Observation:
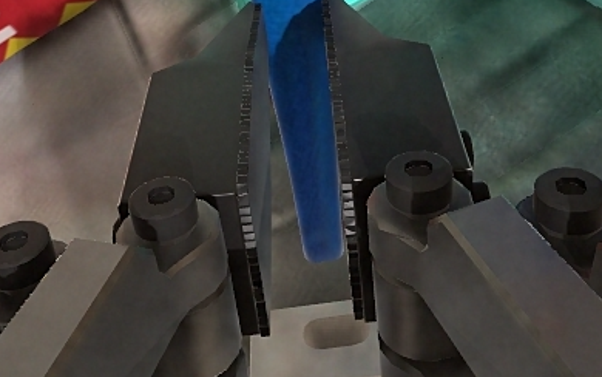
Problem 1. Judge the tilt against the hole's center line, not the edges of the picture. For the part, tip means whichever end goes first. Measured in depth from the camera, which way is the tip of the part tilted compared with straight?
Away from the camera

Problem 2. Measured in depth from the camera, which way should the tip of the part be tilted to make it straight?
Toward the camera
